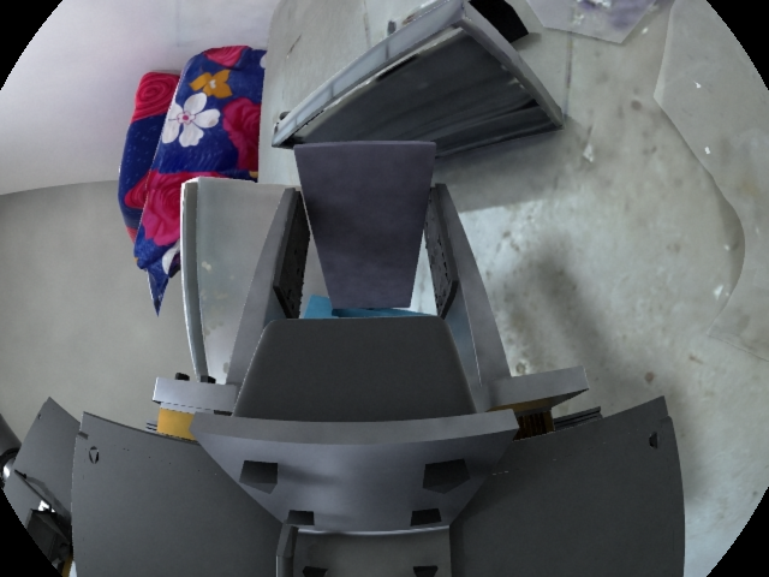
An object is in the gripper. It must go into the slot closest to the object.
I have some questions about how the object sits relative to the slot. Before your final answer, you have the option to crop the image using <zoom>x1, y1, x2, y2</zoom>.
<zoom>220, 110, 500, 390</zoom>
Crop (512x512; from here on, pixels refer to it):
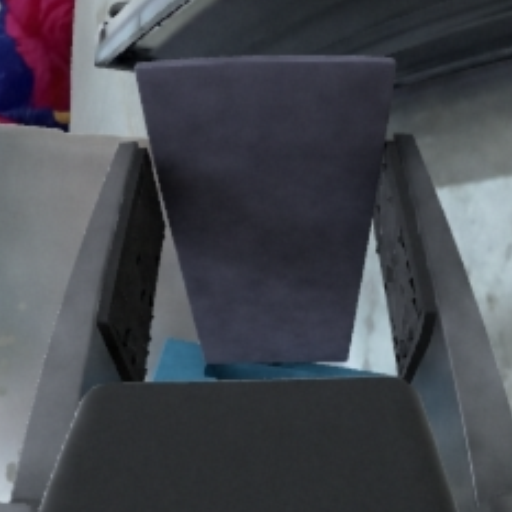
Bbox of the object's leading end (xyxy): [205, 355, 347, 364]
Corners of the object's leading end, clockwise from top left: (205, 357), (346, 355), (347, 362), (205, 364)
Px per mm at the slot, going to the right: 3.1
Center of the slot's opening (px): (282, 378)
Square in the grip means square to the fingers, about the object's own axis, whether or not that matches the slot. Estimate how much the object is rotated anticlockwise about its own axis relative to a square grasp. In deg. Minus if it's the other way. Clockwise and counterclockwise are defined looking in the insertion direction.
-1
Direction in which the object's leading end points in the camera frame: [-0.02, 0.54, 0.84]
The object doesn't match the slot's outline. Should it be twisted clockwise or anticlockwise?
clockwise
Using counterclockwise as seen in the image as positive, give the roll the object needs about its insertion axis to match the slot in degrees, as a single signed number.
-12
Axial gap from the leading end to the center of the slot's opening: 3.1 mm
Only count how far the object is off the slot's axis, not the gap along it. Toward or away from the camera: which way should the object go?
Toward the camera
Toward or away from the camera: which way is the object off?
Away from the camera
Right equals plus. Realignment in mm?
1.7 mm
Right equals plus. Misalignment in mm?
-1.7 mm
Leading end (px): (276, 360)
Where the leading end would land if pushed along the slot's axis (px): (276, 364)
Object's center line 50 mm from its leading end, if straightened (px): (271, 263)
